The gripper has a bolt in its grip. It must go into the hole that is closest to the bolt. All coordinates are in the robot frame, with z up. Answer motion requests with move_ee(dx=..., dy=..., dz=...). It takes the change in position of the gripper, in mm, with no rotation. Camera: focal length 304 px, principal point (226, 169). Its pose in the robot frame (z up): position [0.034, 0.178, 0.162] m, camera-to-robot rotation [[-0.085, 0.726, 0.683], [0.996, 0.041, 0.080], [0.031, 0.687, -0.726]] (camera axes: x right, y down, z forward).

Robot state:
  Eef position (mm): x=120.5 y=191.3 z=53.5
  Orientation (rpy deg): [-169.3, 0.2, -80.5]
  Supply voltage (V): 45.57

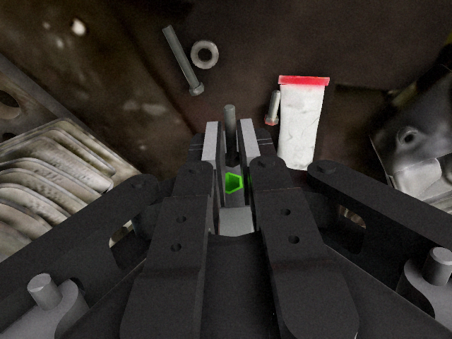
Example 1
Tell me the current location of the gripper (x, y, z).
x=120.5 y=191.3 z=53.5

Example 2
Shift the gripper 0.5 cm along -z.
move_ee(dx=0.0, dy=0.0, dz=-5.0)

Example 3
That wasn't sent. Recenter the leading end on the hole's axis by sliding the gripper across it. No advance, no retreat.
move_ee(dx=0.3, dy=-2.4, dz=-3.9)
